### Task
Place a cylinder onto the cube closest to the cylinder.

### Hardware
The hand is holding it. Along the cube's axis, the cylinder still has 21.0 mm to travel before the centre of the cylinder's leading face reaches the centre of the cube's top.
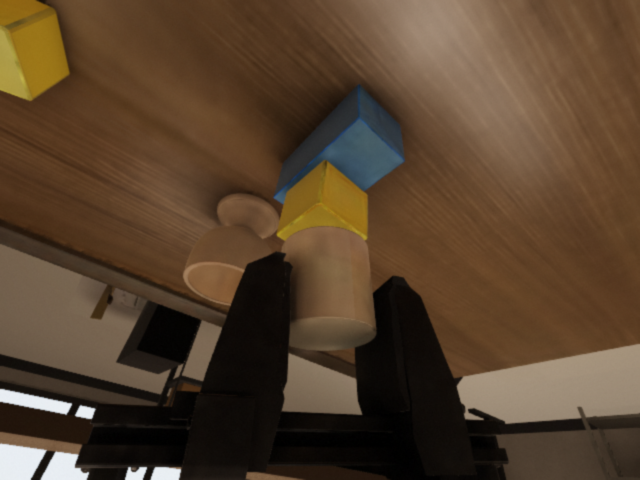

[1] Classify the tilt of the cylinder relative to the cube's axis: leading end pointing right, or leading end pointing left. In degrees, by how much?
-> 6 degrees left
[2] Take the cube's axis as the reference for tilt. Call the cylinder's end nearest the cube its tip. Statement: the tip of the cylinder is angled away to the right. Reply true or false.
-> false
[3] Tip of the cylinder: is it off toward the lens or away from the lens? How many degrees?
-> Toward the lens, 5°
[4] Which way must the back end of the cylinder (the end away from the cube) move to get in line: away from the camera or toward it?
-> Toward it
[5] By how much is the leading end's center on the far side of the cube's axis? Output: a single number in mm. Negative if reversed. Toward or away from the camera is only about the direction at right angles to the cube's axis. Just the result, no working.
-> -17.3
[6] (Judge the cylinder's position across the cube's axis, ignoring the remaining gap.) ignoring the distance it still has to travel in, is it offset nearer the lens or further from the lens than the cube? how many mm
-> nearer the lens, 17.3 mm
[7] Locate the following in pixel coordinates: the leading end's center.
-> [324, 251]
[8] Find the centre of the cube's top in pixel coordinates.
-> [321, 237]
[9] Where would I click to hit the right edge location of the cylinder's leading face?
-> [367, 252]
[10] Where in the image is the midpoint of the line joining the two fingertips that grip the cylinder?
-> [327, 276]
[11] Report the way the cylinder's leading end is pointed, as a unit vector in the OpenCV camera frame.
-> [0.00, -0.82, 0.58]
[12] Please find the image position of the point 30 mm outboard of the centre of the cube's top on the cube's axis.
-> [313, 297]
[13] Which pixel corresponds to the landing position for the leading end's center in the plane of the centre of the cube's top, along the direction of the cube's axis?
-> [329, 209]
